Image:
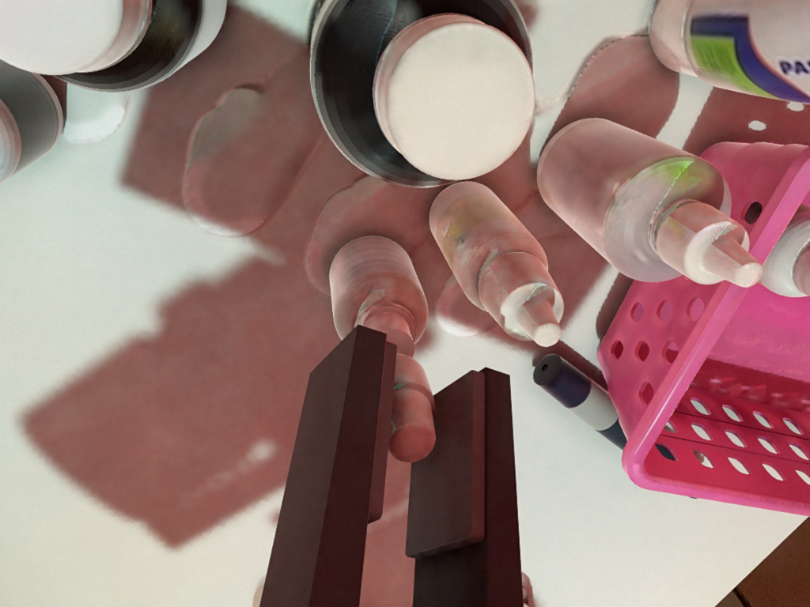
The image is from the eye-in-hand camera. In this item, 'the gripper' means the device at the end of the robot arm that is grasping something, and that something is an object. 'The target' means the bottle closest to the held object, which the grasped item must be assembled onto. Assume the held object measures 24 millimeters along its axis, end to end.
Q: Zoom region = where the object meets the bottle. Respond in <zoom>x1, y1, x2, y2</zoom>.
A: <zoom>290, 270, 560, 540</zoom>
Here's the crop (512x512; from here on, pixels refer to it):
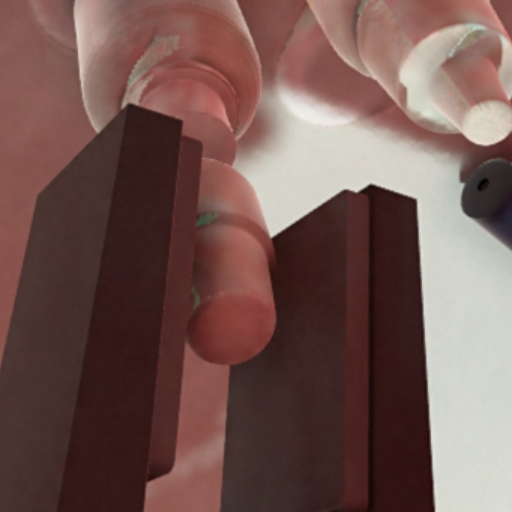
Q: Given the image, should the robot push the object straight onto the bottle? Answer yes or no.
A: No. Swing the object's tail end 6.3 degrees left and 3.8 degrees to the far side, pivoting on its leading end. Move the object 2.5 mm right and 4.8 mm to the far side. Then slide it straight on.
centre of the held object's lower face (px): (186, 224)
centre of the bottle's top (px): (189, 153)
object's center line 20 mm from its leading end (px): (223, 310)
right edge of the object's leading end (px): (258, 203)
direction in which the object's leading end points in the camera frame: [-0.24, -0.37, 0.90]
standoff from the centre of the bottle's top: 24.2 mm
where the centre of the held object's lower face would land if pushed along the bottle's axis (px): (166, 130)
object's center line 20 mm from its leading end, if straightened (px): (207, 324)
